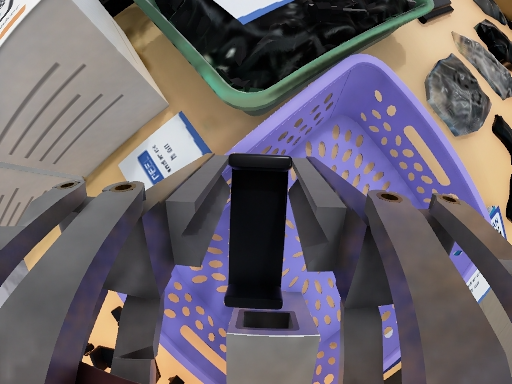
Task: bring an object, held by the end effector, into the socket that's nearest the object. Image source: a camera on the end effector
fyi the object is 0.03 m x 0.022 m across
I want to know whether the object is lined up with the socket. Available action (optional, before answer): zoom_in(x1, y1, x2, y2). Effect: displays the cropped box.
zoom_in(120, 94, 410, 384)
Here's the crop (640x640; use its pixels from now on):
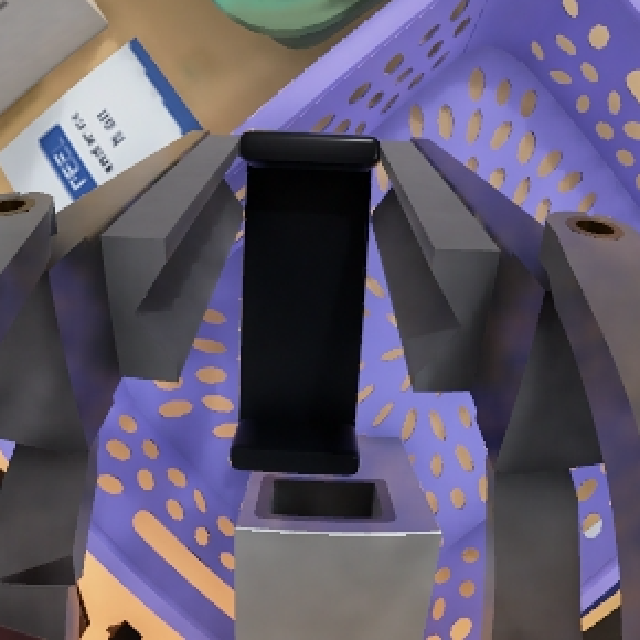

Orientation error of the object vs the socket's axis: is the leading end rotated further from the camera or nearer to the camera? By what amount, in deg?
5° further

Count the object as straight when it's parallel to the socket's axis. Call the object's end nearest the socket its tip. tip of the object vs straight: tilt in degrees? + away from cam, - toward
+5°

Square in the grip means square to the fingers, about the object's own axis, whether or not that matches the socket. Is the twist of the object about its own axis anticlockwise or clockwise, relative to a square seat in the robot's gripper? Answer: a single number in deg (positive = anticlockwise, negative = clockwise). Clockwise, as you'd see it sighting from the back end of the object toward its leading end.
+1

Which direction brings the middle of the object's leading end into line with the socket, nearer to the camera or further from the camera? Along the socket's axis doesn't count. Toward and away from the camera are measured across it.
Further

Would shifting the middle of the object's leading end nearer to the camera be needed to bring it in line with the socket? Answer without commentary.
No
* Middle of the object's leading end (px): (295, 455)
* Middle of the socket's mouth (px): (325, 498)
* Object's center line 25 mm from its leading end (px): (299, 360)
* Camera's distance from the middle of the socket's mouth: 15.4 cm
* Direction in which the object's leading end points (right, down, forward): [-0.05, 1.00, 0.03]
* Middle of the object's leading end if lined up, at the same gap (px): (329, 435)
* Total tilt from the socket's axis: 5°
